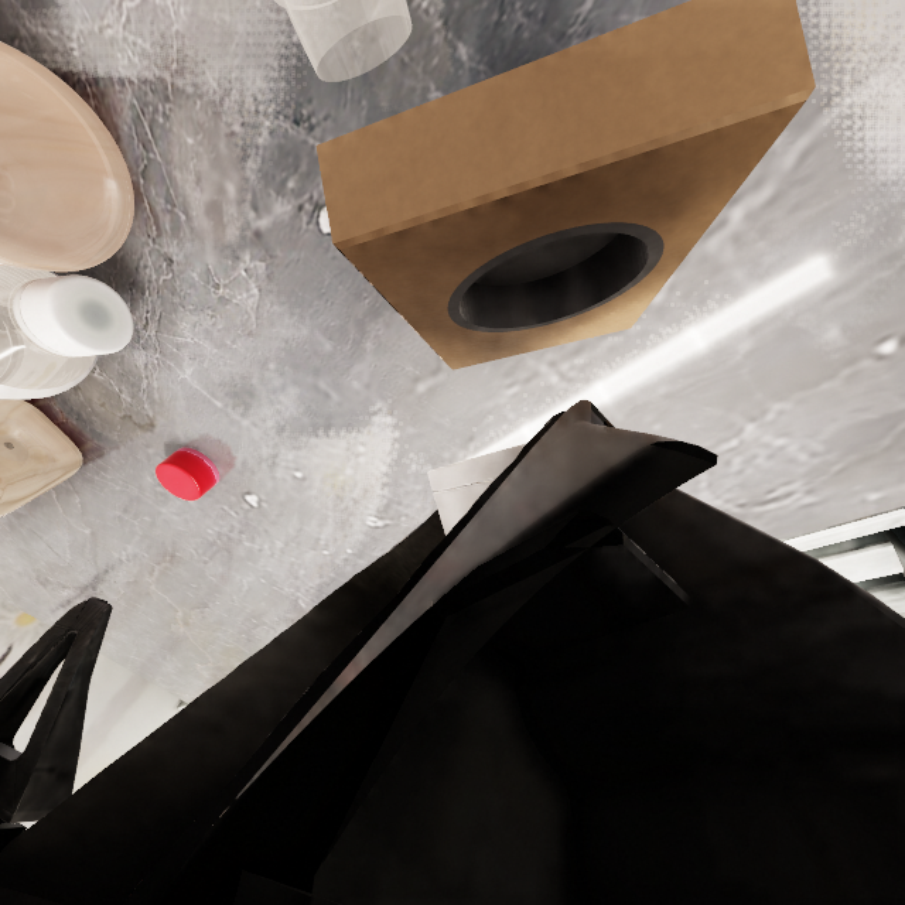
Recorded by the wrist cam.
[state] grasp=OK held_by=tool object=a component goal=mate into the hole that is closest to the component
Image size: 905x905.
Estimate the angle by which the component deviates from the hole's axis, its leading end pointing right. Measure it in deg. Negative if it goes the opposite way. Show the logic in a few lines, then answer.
Leading end at (498, 452)
10 mm back along its center line: (511, 498)
If it were straight, that would be at (507, 499)
The difference has a component of 4.3 px right
At about 4.8 px/mm, that's 4.3 / 4.8 = 0.9 mm
Its back end leans asin(0.9 / 10) = 5° that way, so its leading end points left
=> -5

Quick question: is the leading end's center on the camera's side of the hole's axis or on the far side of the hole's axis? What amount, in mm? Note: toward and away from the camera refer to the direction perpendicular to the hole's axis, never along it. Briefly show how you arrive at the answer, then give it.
Leading end at (498, 452), hole at (548, 291)
Gap along the axis ≈ 27.5 mm
Pushed straight in, it lands at (475, 325)
Its miss has a component of 14.5 px away from the camera
Scale that way ≈ 1.9 px/mm
Offset = 14.5 / 1.9 = 7.6 mm
=> 7.6 mm to the far side

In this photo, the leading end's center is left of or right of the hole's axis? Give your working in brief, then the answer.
Leading end at (498, 452), hole at (548, 291)
Gap along the axis ≈ 27.5 mm
Pushed straight in, it lands at (475, 325)
Its miss has a component of 78.4 px left
Scale that way ≈ 5.14 px/mm
Offset = 78.4 / 5.14 = 15.3 mm
=> left
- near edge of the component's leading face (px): (489, 453)
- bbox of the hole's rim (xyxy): [459, 232, 648, 328]
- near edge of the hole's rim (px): (552, 241)
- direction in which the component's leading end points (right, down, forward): [-0.26, -0.96, 0.05]
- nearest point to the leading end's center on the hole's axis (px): (576, 436)
